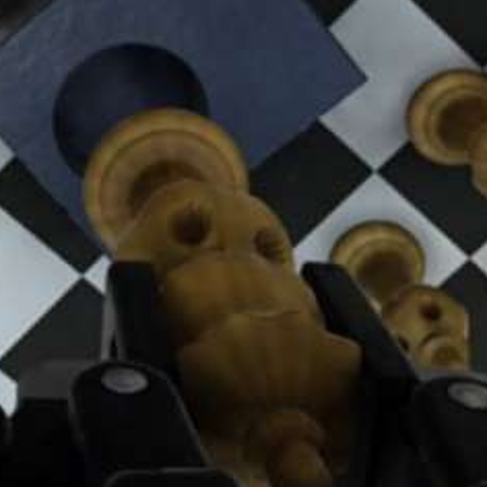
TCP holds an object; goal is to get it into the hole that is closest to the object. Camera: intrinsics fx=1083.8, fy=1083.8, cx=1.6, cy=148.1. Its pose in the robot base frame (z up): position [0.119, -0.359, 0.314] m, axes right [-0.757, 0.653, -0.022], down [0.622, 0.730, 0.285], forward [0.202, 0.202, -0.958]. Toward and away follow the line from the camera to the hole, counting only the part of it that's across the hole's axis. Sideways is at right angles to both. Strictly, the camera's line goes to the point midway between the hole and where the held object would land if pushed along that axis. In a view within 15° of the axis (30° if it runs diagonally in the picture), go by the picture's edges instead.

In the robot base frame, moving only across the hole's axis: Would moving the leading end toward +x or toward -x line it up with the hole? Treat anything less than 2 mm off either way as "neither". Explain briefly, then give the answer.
Move to the right ≈ -1.9 mm, along [-0.94, 0.33, 0.00]
Move further from the camera ≈ -6.7 mm, along [0.33, 0.94, 0.00]
x: -1.9 × -0.94 + -6.7 × 0.33 = -0.4 mm
Answer: neither
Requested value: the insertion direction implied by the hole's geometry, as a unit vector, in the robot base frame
[0.00, 0.00, -1.00]
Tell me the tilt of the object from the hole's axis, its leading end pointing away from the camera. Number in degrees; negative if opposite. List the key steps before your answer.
If it were straight, the object would be seen about 20° from end-on
It's seen about 19° from end-on
Its rear end leans 20 - 19 = 1° nearer to the camera, so its leading end points further from the camera
Answer: 1
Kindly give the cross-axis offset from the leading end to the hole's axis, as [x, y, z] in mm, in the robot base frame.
[-0.5, -7.0, 0.0]
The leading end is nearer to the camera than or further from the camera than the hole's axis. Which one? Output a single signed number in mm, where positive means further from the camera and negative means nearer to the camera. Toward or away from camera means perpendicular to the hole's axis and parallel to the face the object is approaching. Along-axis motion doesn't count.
6.7
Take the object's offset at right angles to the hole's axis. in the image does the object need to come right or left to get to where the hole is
left
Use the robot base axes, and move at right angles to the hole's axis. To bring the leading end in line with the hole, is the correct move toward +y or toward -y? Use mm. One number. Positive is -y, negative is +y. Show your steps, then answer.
Move to the right ≈ -1.9 mm, along [-0.94, 0.33, 0.00]
Move further from the camera ≈ -6.7 mm, along [0.33, 0.94, 0.00]
y: -1.9 × 0.33 + -6.7 × 0.94 = -6.9 mm
Answer: 6.9
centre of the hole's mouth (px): [130, 120]
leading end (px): [163, 185]
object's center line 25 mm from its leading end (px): [178, 223]
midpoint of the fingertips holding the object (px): [219, 318]
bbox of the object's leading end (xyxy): [82, 107, 244, 260]
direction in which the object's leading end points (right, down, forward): [0.03, -0.26, 0.96]
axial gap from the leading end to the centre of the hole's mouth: 33.3 mm
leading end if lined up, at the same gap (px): [145, 160]
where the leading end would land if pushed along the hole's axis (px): [147, 142]
